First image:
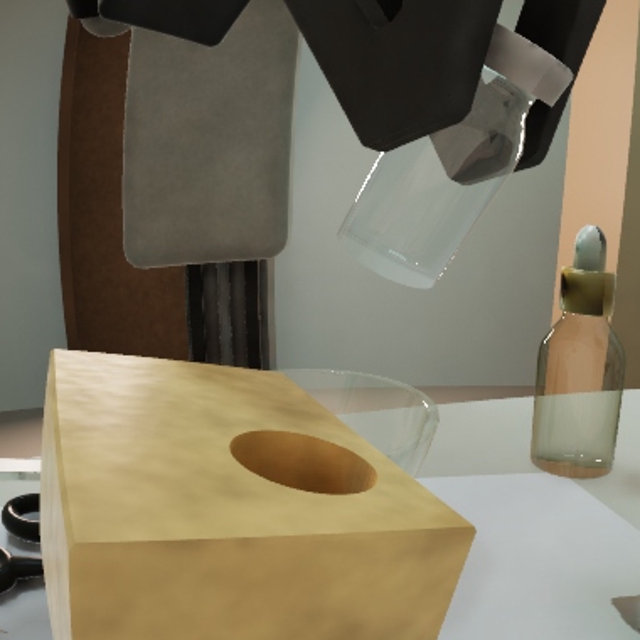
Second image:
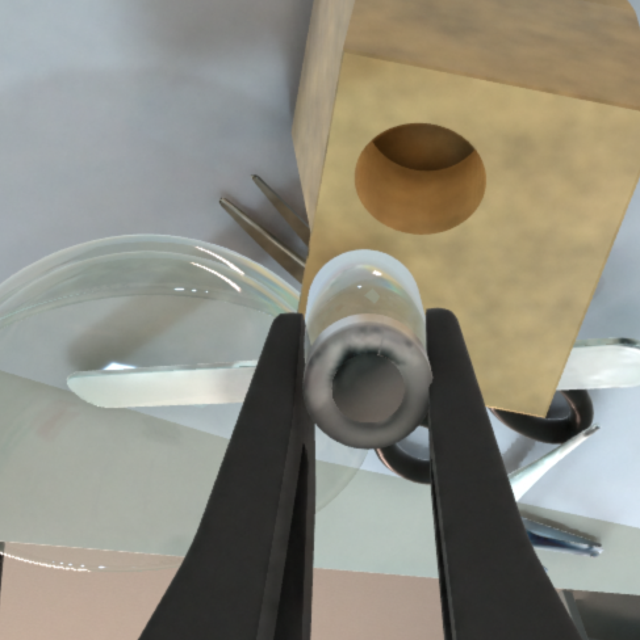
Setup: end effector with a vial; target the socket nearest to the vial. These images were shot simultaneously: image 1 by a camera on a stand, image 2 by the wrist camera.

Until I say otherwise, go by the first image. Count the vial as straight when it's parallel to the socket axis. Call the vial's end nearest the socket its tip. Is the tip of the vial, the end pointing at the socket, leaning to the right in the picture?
No
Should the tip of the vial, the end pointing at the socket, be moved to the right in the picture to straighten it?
Yes
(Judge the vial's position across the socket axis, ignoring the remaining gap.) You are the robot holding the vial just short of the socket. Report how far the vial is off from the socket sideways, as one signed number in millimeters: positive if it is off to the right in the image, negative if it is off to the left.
+3.4 mm
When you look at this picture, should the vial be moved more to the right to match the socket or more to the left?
left
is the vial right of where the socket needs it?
yes
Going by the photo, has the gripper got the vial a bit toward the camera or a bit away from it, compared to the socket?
A bit away from the camera, 5.9 mm.
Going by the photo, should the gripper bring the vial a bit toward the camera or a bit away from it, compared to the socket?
A bit toward the camera, 5.9 mm.
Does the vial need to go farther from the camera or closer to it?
Closer to the camera, by 5.9 mm.
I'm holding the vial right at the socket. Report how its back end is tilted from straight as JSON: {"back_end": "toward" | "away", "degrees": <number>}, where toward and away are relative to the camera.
{"back_end": "toward", "degrees": 22}
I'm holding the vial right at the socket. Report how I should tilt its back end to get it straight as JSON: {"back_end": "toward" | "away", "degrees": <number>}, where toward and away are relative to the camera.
{"back_end": "away", "degrees": 22}
